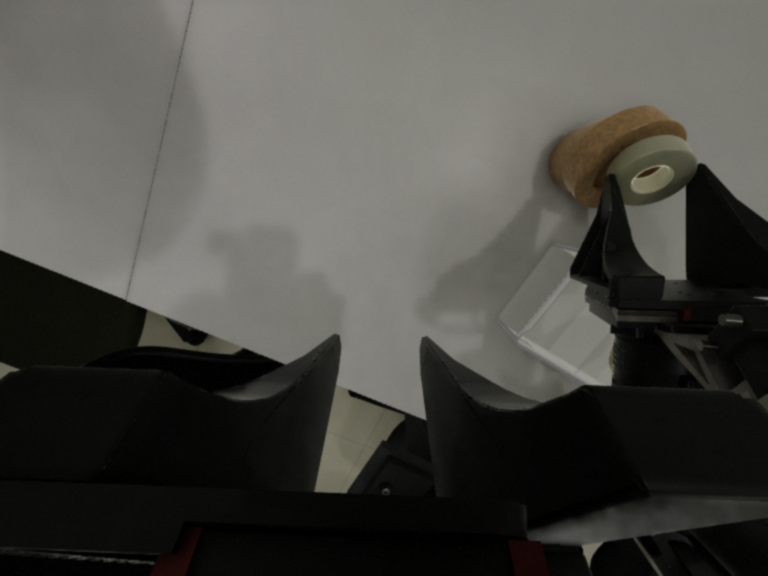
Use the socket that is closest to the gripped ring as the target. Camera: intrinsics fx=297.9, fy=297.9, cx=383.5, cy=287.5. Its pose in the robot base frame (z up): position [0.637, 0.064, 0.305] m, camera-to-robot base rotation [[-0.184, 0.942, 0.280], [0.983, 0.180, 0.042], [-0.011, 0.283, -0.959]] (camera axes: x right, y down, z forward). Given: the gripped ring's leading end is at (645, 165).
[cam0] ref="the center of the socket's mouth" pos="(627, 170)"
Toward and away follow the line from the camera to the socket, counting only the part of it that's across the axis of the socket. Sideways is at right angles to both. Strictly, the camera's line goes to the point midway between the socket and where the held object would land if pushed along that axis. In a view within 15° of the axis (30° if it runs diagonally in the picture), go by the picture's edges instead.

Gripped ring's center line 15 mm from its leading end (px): (650, 177)
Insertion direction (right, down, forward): [-0.09, -0.81, 0.58]
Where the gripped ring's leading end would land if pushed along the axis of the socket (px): (635, 156)
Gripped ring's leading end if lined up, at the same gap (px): (636, 179)
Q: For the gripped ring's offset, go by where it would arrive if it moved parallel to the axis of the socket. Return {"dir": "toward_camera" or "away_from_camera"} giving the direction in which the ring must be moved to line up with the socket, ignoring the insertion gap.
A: {"dir": "away_from_camera"}
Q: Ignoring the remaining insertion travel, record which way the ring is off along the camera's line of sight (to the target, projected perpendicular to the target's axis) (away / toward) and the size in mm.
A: Toward, 8 mm
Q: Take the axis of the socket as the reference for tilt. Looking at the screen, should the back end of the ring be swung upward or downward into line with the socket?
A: upward
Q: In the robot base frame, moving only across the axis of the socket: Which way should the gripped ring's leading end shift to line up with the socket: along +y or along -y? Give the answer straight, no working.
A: +y
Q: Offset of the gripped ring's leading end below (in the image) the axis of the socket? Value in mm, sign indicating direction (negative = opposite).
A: -9
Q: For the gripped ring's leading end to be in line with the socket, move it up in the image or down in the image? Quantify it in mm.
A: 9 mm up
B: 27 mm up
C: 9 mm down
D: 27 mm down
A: C
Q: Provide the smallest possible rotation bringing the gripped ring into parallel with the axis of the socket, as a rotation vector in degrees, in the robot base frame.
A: [-13, -4, 11]
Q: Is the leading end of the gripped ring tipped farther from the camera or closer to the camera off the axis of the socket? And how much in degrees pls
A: Farther, 14°
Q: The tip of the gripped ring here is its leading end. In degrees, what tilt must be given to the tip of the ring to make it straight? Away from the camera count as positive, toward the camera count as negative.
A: -14°
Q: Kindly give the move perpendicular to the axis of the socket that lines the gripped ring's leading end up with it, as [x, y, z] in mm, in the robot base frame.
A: [8.9, 3.3, -7.5]
